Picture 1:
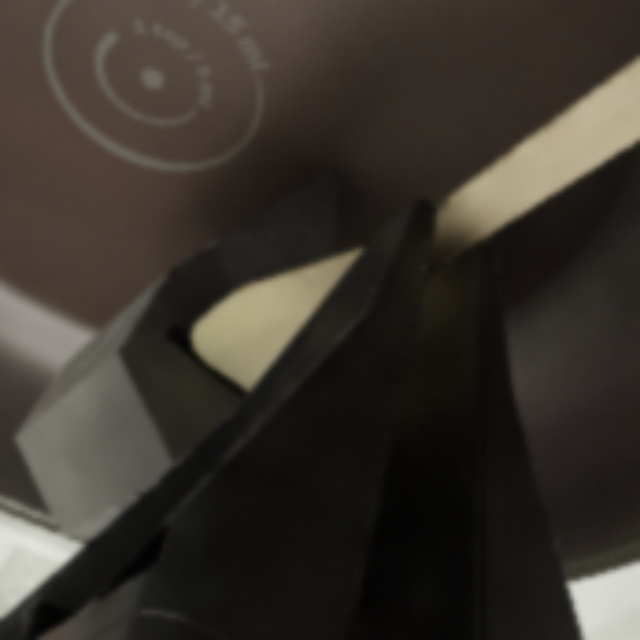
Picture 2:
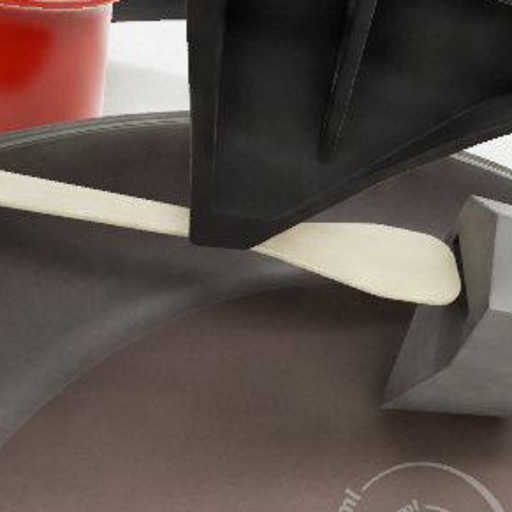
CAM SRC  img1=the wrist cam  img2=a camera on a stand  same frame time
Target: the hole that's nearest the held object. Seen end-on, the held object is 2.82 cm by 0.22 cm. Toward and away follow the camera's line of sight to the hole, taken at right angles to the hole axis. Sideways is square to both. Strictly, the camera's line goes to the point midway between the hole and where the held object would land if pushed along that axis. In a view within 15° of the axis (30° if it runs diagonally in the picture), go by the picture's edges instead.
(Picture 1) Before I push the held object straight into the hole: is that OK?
Not yet. Roll the held object 7 deg clockwise, as seen from its tail end. Then slide it straight in.

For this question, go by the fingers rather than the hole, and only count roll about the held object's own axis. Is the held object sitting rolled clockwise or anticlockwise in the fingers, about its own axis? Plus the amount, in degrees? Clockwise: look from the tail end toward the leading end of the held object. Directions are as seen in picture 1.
clockwise, 1 deg
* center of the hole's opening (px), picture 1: (226, 375)
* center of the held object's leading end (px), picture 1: (232, 376)
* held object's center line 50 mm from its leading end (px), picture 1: (395, 265)
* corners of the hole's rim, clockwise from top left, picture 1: (173, 321), (286, 413), (279, 429), (164, 336)
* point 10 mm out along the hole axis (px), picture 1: (254, 357)
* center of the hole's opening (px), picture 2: (460, 274)
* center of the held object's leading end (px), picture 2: (457, 272)
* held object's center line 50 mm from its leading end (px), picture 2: (267, 237)
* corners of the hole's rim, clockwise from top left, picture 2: (458, 232), (469, 313), (462, 323), (452, 242)
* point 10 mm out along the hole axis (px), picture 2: (426, 268)
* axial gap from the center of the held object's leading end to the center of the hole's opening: 0.9 mm
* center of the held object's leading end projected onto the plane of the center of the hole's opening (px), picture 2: (459, 272)
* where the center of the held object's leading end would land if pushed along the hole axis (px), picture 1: (230, 377)

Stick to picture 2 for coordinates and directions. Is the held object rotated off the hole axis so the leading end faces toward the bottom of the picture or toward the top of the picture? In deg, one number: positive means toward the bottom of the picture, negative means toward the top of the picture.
-1

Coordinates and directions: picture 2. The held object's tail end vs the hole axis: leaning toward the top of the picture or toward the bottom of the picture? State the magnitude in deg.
down, 1 deg

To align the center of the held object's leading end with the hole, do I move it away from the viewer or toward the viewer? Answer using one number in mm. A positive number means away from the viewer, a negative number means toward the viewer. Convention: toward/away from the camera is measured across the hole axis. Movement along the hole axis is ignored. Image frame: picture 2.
-0.6
